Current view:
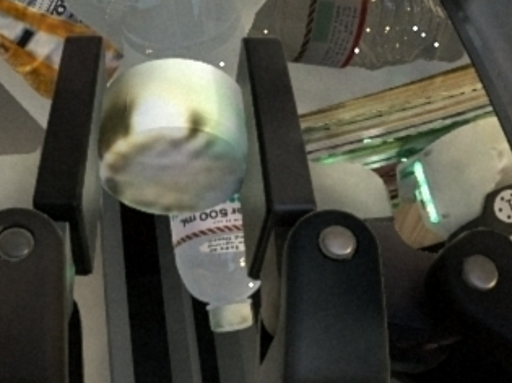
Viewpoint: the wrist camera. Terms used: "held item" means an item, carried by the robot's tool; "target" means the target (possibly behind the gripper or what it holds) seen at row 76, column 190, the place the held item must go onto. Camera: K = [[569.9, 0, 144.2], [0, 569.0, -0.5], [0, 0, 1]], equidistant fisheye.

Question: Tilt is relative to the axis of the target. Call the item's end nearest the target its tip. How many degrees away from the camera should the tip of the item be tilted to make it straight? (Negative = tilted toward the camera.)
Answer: -14°
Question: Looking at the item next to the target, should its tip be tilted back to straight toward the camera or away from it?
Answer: Its tip should be tilted back toward the camera.
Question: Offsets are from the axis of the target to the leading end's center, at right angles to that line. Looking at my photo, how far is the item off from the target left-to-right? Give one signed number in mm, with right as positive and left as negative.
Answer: -4 mm
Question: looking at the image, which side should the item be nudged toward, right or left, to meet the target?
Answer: right
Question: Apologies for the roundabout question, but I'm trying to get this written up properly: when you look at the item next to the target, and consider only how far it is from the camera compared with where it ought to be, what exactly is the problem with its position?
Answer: It's too far from the camera
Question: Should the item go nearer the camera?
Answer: Yes
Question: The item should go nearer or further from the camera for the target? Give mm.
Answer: Nearer, 3 mm.
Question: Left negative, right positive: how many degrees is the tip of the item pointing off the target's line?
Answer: 6°
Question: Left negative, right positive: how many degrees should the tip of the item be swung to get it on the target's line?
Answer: -6°
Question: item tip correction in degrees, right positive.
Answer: -6
